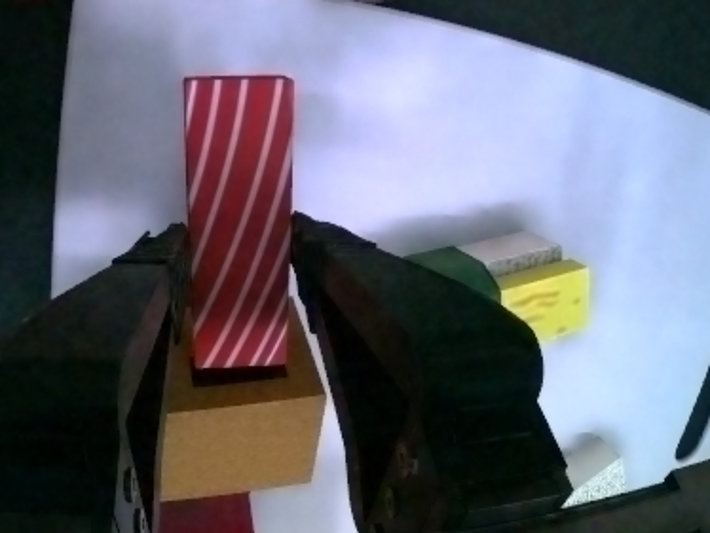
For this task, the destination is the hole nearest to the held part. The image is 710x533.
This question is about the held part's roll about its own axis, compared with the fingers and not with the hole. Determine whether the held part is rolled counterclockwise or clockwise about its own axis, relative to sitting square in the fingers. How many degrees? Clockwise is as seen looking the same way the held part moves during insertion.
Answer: counterclockwise, 4°
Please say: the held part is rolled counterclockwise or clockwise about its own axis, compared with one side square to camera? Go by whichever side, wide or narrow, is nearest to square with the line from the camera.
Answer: counterclockwise
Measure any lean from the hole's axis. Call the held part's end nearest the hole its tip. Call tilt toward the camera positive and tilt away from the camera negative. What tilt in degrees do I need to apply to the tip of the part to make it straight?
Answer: -14°
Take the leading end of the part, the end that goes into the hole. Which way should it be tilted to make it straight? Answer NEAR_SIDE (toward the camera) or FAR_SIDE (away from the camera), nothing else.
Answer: FAR_SIDE
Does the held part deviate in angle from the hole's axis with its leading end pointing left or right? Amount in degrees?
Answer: 0°
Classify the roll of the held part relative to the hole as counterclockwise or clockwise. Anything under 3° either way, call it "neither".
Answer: neither
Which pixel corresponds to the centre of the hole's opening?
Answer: (237, 366)
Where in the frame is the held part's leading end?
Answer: (238, 358)
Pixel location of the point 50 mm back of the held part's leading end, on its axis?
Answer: (238, 182)
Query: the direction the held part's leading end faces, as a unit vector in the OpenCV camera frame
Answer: [0.01, 0.90, 0.43]
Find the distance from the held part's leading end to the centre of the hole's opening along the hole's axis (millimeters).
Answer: 2.7 mm
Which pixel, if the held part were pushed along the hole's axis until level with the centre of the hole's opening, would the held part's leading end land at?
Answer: (238, 364)
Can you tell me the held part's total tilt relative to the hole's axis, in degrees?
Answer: 14°
